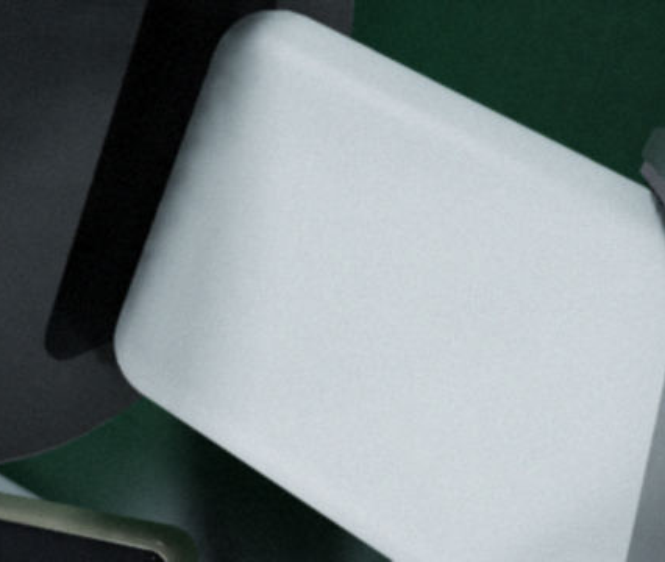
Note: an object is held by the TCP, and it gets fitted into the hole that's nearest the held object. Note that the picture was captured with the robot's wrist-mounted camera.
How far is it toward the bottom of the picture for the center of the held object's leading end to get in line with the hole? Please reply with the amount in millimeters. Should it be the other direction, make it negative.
-1
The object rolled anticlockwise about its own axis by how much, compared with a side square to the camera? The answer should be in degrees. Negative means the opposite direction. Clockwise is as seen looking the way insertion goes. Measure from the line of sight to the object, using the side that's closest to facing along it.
20
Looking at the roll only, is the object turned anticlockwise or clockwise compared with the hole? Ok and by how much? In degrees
0°
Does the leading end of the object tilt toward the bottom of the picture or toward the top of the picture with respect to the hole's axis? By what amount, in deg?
Up, 1°
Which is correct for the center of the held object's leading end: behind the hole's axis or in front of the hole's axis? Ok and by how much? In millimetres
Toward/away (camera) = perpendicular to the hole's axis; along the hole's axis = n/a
Behind, 8 mm
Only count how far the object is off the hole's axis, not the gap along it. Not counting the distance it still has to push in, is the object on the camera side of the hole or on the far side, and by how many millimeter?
On the far side, 8 mm.
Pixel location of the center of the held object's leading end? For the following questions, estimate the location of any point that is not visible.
(202, 186)
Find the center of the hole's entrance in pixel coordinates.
(168, 164)
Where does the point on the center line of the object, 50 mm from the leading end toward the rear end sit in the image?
(447, 328)
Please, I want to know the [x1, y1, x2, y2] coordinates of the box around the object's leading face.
[110, 22, 285, 333]
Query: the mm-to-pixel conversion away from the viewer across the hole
3.4
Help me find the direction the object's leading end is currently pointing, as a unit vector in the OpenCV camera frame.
[-0.85, -0.48, 0.22]
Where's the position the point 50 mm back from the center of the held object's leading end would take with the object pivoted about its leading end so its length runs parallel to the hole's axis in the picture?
(451, 323)
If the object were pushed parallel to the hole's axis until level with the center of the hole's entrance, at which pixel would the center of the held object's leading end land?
(189, 179)
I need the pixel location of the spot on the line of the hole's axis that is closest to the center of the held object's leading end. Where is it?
(181, 171)
